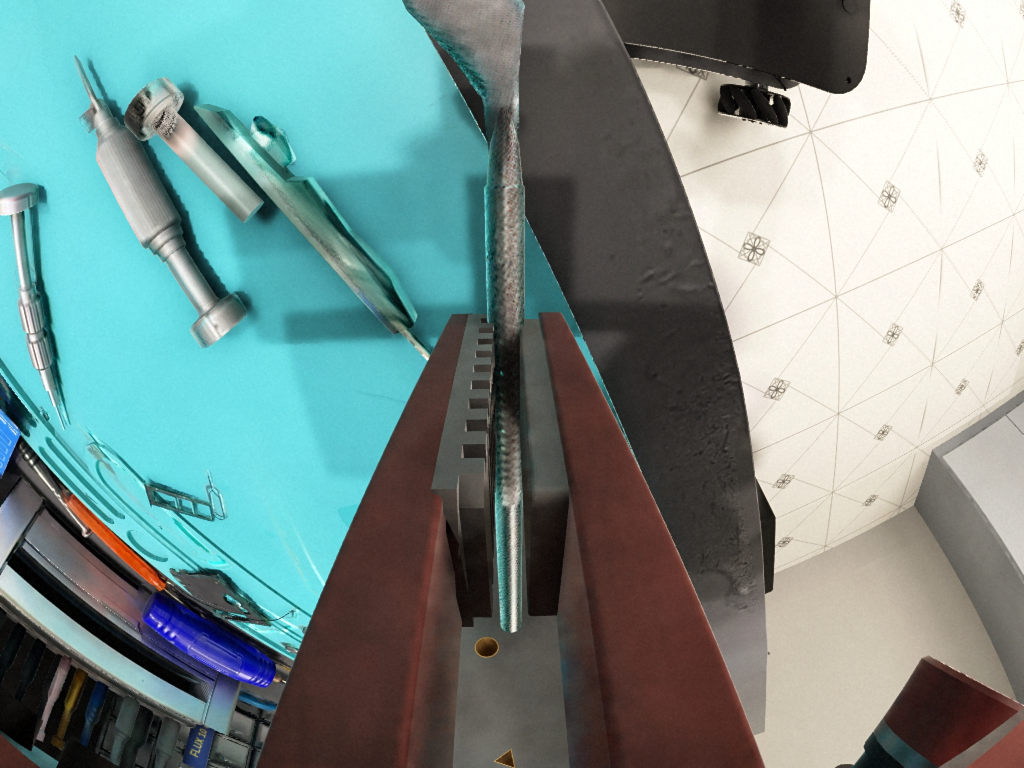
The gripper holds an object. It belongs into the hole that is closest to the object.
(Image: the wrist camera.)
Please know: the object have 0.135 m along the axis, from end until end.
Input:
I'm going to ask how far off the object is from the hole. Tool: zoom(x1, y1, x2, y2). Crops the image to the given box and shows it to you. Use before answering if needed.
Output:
zoom(430, 530, 580, 680)
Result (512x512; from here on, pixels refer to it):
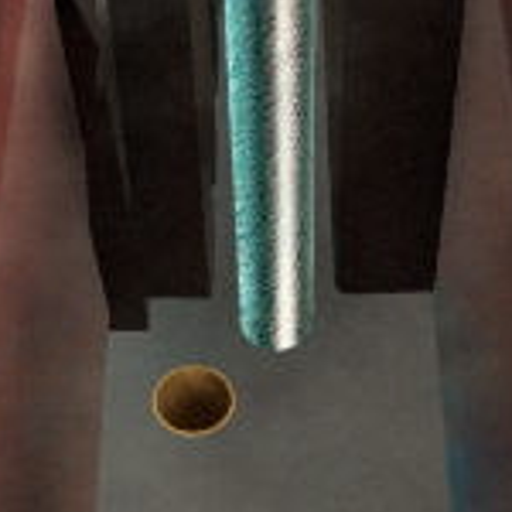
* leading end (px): (276, 325)
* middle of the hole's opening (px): (193, 400)
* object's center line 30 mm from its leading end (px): (272, 73)
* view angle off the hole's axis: 22 degrees
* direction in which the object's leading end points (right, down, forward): [0.01, 0.88, 0.47]
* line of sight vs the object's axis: 32 degrees
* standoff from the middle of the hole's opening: 15.3 mm
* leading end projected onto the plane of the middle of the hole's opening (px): (280, 399)
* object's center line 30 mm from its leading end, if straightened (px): (266, 119)
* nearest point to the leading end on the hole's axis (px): (180, 327)

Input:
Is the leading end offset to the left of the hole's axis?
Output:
no

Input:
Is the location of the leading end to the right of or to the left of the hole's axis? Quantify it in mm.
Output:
right, 7.1 mm

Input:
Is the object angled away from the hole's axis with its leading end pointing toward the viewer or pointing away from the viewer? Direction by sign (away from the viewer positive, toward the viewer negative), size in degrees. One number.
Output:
-7

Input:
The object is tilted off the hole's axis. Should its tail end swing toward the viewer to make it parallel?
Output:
yes
